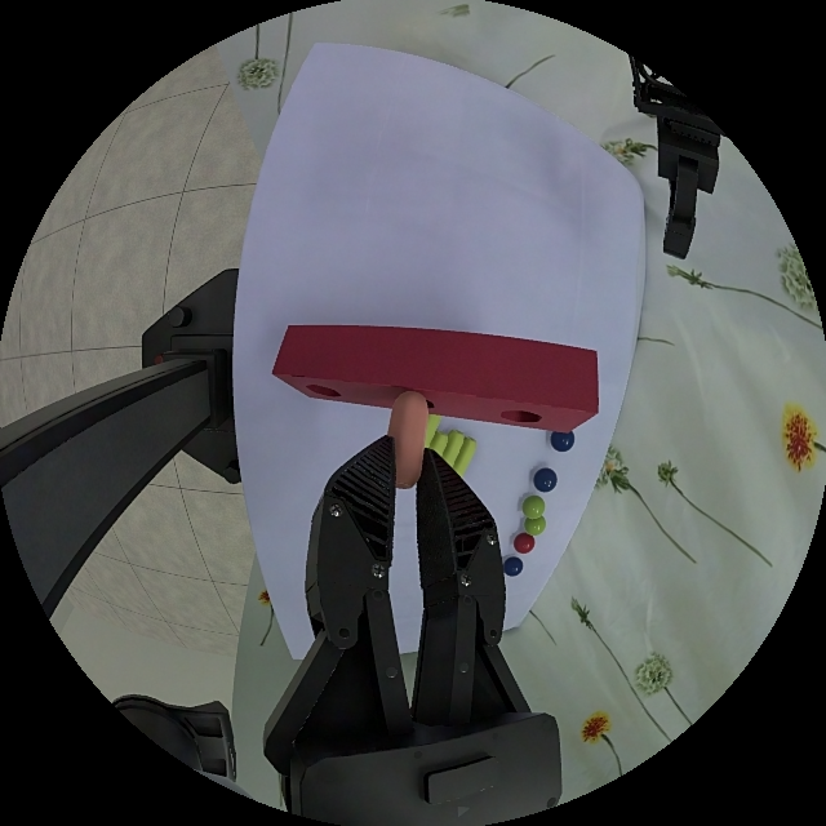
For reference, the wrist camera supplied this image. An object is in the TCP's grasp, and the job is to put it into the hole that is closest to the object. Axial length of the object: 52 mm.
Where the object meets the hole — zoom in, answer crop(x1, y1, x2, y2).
crop(310, 350, 480, 520)
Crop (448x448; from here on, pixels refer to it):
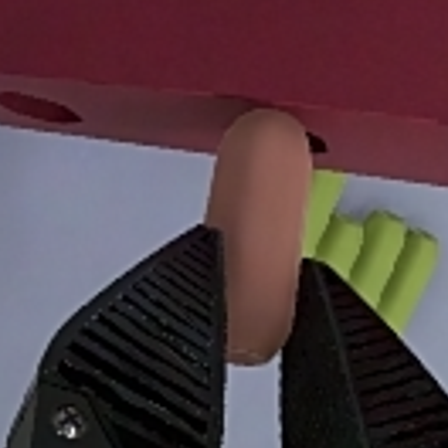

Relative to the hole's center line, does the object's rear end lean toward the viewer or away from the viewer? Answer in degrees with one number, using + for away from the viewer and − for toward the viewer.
-17

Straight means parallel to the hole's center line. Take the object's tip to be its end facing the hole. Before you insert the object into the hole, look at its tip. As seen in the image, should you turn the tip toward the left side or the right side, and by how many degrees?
The right side, 2 degrees

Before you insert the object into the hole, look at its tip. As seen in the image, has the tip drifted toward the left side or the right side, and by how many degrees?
The left side, 2 degrees

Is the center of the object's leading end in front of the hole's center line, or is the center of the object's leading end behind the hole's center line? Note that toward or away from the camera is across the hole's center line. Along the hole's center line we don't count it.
in front

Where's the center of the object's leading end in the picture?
(271, 125)

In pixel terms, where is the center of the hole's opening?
(275, 138)

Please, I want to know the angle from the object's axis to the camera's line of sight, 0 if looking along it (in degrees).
57°

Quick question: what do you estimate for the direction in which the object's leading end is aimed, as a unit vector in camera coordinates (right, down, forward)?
[0.13, -0.85, 0.50]

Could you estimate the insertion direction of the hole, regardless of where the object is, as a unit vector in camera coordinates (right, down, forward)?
[0.19, -0.96, 0.22]

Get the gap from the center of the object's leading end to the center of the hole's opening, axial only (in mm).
1.8 mm

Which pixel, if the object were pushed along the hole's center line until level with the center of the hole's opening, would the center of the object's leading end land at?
(272, 117)
